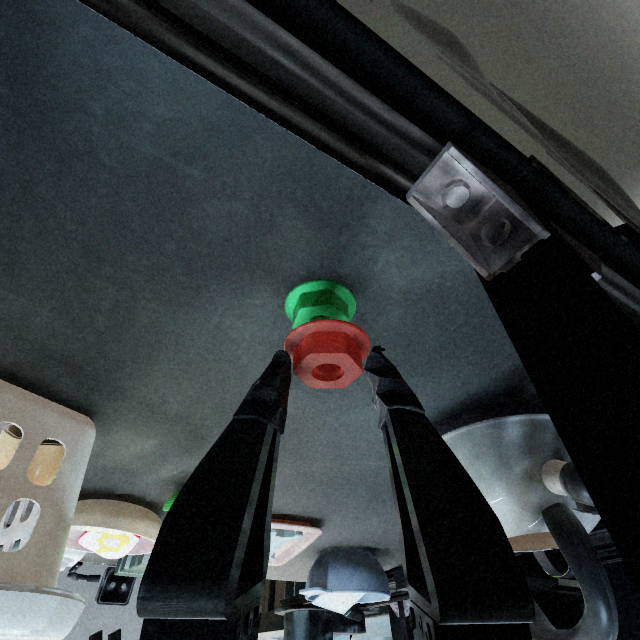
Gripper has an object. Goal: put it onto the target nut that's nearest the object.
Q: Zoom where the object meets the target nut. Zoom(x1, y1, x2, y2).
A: zoom(250, 230, 410, 390)
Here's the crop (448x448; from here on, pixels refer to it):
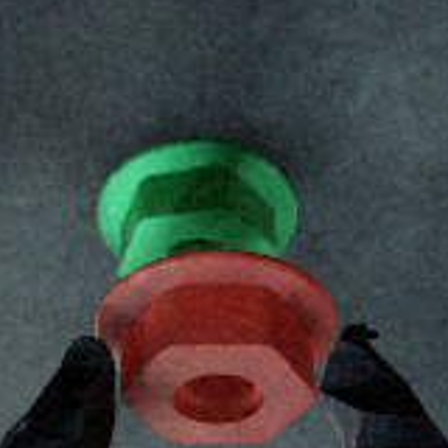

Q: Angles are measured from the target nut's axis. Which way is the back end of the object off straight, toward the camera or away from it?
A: Away from the camera, by 3°.

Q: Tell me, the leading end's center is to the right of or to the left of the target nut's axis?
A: Right

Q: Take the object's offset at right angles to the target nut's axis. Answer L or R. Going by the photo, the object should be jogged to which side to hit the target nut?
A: L

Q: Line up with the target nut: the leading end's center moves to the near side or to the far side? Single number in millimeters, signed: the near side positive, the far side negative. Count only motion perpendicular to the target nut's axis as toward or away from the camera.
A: -8.7

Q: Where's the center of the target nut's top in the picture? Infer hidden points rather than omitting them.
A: [198, 265]

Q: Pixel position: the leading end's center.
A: [216, 324]

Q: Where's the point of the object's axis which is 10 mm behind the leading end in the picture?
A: [217, 382]

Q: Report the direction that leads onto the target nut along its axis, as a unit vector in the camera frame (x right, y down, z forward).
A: [-0.01, -0.71, 0.70]

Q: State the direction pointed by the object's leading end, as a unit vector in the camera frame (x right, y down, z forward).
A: [-0.01, -0.75, 0.66]

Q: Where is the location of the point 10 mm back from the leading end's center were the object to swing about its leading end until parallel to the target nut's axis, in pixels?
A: [218, 380]

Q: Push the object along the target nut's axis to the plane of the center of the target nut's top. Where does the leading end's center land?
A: [212, 227]
